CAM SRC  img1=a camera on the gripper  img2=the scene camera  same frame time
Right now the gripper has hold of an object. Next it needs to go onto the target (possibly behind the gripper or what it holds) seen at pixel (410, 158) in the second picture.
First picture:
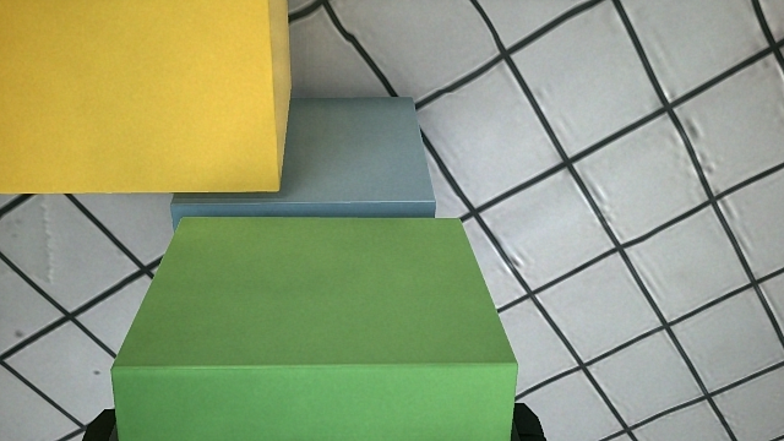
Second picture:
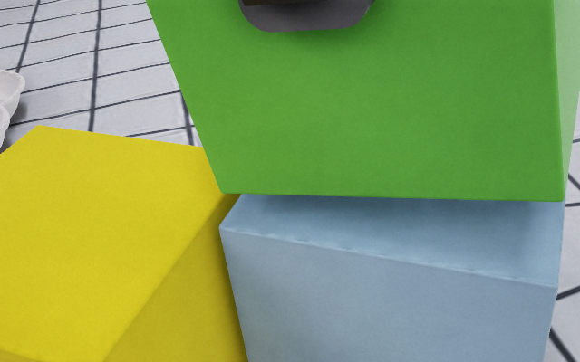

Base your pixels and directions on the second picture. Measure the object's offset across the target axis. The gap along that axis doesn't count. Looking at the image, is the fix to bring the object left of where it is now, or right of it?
The fix is to bring it left.
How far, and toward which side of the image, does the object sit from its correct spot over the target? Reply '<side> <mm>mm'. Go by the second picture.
right 0.9mm
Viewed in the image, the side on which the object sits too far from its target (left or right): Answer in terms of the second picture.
Right
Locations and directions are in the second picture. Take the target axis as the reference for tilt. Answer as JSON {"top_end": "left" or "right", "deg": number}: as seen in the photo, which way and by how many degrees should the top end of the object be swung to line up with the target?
{"top_end": "right", "deg": 10}
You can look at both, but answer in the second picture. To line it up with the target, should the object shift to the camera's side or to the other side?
the camera's side
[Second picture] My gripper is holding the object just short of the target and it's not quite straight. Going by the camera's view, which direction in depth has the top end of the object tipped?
Away from the camera
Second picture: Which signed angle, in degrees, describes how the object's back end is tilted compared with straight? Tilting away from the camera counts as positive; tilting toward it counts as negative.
+2°
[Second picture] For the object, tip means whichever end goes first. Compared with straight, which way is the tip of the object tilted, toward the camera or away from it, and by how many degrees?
Toward the camera, 2°
